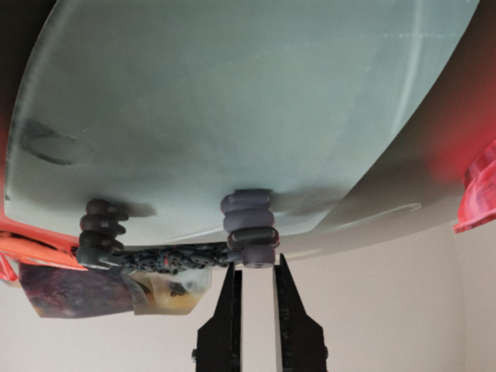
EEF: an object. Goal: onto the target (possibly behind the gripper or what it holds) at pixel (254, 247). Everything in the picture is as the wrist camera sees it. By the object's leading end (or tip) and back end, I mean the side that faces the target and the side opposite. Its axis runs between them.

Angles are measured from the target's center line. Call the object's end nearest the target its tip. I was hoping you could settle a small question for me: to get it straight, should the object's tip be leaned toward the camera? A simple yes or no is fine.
Yes
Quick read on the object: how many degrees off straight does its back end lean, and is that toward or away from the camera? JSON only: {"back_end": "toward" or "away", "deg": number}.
{"back_end": "toward", "deg": 2}
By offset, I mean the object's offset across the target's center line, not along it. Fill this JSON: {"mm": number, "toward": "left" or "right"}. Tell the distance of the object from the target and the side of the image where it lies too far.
{"mm": 1.6, "toward": "right"}
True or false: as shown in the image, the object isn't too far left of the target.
True
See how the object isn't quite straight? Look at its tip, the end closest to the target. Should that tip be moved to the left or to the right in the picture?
Left
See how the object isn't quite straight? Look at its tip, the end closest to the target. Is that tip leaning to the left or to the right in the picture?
Right
